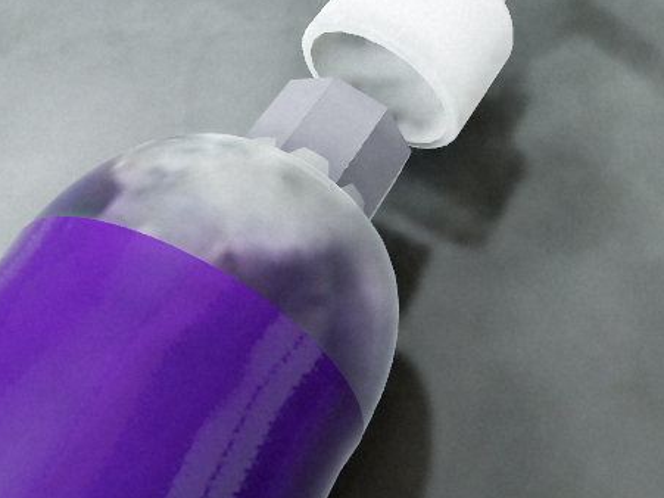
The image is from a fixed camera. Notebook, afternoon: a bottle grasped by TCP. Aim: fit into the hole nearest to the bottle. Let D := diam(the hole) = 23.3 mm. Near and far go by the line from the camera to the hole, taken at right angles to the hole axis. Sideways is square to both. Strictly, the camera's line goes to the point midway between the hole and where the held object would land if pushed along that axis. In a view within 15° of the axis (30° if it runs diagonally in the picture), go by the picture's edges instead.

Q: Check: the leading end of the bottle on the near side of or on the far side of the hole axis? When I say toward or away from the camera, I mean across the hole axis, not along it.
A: far side

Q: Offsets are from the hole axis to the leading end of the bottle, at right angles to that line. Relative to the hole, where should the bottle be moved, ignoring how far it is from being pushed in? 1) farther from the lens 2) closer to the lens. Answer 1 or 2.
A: 2

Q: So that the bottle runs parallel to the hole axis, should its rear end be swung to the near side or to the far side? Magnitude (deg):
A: 11° to the far side

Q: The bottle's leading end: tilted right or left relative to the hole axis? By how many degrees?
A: 1° left

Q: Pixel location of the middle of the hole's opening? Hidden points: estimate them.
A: (378, 89)

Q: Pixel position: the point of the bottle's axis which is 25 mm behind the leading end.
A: (255, 257)

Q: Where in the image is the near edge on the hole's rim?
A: (401, 57)

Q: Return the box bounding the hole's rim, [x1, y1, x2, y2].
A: [310, 31, 446, 141]

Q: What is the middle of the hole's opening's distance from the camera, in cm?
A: 14.2 cm

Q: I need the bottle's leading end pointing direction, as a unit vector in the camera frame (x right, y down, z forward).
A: [0.35, -0.67, 0.66]

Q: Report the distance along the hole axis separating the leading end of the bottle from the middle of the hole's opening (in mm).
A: 6.0

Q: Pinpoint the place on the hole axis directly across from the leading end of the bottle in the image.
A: (356, 119)

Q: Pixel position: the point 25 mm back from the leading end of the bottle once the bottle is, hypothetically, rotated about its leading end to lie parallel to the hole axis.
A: (245, 266)

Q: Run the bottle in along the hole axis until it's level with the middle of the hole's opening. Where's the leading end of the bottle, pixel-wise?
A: (366, 102)
